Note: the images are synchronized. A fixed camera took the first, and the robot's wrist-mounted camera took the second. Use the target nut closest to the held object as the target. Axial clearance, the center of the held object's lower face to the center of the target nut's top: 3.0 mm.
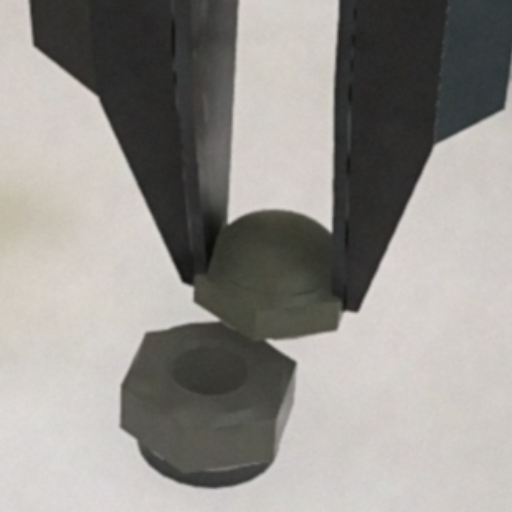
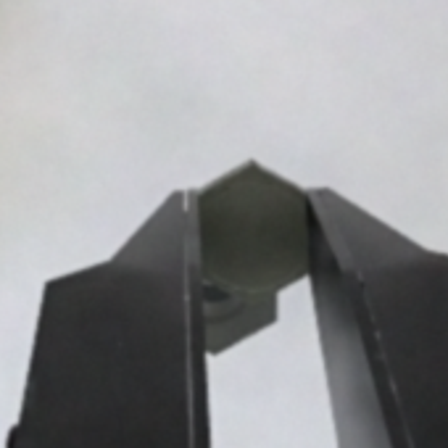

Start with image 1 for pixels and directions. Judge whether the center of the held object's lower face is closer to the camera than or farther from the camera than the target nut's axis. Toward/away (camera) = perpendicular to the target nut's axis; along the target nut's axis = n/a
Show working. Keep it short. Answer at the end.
Image 1: leading end at x=273, y=299, target nut at x=210, y=366
Image 2: leading end at x=250, y=227, target nut at x=214, y=287
Let g be the gap along the axis, d the offset away from image 1's camera, and s the offset to the right in image 1
s ≈ 5.1 mm
In image 1 it looks 6.3 mm out along the axis: 0.78 g + 0.63 d - 0.01 s = 6.3
In image 2 it looks -5.9 mm out along the axis: 0.26 g - 0.96 d - 0.1 s = -5.9
Solving: g = 3.0 mm, d = 6.4 mm
So: farther
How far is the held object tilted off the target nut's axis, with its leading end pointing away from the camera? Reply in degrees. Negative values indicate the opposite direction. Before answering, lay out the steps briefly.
Leading end at x=273, y=299
10 mm back along its center line: x=281, y=207
If it were straight, that would be at x=280, y=207
The difference has a component of 0.4 px farther from the camera
At about 6.46 px/mm, that's 0.4 / 6.46 = 0.1 mm
Its rear end leans asin(0.1 / 10) = 1° that way, so its leading end points closer to the camera
So: -1
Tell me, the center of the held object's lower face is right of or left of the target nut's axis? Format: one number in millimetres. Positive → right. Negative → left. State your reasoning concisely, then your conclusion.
Leading end at x=273, y=299, target nut at x=210, y=366
Gap along the axis ≈ 3.0 mm
Pushed straight on, it lands at x=271, y=325
Its miss has a component of 58.0 px right
Scale that way ≈ 11.27 px/mm
Offset = 58.0 / 11.27 = 5.1 mm
So: 5.1
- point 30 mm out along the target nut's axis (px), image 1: x=227, y=74
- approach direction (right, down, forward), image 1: [0.01, 0.83, 0.56]
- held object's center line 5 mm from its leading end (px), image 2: x=253, y=237
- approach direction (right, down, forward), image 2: [0.05, -0.15, 0.99]
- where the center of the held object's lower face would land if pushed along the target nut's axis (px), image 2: x=248, y=221
